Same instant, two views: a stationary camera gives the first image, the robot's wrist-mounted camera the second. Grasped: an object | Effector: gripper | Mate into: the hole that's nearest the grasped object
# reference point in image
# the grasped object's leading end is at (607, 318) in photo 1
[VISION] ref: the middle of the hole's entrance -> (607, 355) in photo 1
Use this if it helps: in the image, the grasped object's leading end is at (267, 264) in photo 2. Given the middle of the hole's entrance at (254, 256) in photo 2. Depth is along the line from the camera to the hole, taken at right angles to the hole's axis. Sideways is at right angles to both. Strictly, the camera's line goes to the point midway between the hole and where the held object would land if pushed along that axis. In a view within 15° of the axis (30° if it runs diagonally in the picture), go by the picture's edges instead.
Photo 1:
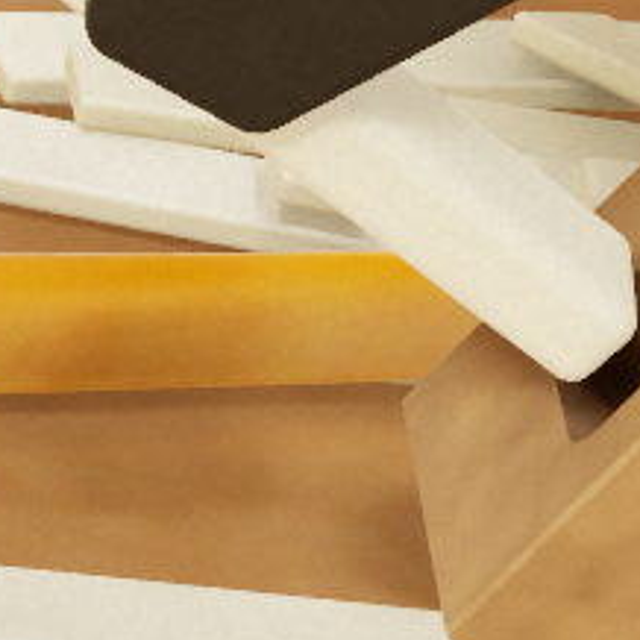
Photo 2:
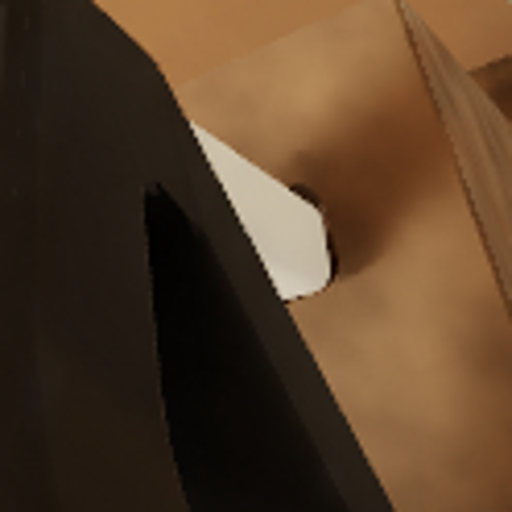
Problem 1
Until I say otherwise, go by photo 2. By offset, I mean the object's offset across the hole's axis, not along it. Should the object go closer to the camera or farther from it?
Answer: Farther
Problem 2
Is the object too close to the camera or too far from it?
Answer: Too close
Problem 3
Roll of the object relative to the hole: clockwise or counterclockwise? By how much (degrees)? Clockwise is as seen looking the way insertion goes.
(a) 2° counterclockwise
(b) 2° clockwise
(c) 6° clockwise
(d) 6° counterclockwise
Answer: c
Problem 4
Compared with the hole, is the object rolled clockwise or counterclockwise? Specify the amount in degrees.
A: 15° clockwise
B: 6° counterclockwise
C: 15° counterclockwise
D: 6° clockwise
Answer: D
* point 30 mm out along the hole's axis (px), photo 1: (284, 112)
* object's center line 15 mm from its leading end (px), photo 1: (449, 197)
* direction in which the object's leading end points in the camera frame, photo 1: [0.69, 0.58, 0.44]
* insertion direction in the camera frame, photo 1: [0.70, 0.57, 0.43]
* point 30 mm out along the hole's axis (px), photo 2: (57, 135)
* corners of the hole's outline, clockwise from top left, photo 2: (173, 232), (314, 175), (345, 282), (195, 335)
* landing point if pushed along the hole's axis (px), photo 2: (274, 268)
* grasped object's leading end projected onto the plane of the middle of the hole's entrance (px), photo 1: (621, 329)
